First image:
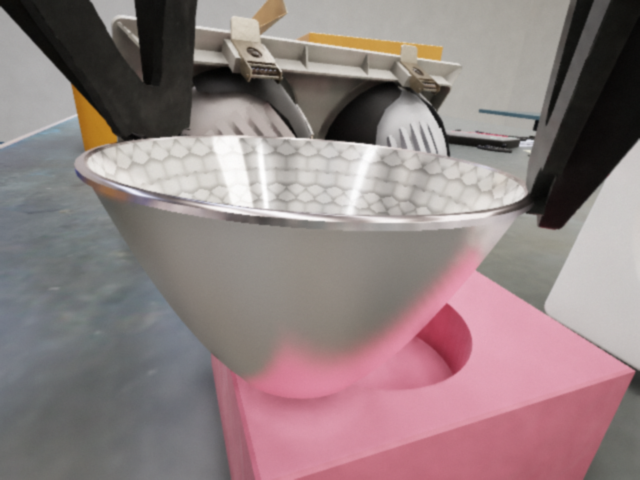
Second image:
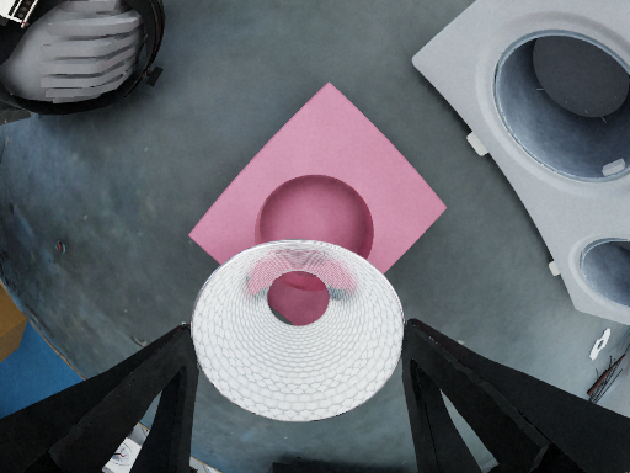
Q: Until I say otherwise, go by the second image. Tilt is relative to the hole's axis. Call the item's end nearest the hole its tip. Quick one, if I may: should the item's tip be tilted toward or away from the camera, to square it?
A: Toward
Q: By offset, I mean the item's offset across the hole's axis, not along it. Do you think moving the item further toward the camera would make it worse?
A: No
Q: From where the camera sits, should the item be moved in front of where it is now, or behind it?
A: in front
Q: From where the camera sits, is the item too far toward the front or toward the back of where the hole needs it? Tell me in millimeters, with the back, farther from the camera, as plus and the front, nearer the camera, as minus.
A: +27.4 mm
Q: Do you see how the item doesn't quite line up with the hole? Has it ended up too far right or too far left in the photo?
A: It's ended up too far left.
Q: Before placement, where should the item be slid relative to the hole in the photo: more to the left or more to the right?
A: It should be slid more to the right.
